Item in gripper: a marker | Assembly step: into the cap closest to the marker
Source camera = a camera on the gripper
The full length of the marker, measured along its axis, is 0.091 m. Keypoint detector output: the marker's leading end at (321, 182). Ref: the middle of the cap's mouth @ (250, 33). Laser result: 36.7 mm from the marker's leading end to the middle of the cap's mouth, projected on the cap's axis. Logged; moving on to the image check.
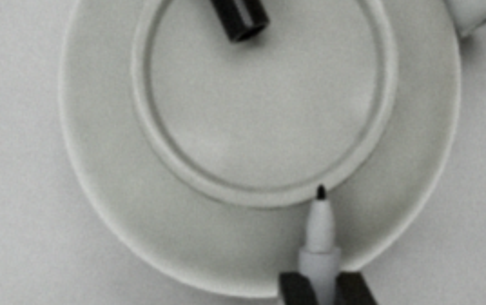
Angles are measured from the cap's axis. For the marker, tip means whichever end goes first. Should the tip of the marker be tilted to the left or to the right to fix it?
The tip should be tilted to the left.
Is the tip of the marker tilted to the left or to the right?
The tip is tilted to the right.
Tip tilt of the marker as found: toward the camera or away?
As found, the tip is tilted 7° toward the camera.
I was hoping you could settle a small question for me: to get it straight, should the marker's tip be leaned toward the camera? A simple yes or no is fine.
No
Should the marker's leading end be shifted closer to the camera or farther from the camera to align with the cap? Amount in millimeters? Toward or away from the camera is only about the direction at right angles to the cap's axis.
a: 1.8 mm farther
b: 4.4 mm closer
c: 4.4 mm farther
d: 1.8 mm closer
b
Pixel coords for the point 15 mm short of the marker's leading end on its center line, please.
(319, 245)
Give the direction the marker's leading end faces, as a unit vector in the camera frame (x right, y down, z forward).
[0.00, -0.96, -0.29]
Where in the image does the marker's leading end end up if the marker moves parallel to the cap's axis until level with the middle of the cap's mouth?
(253, 36)
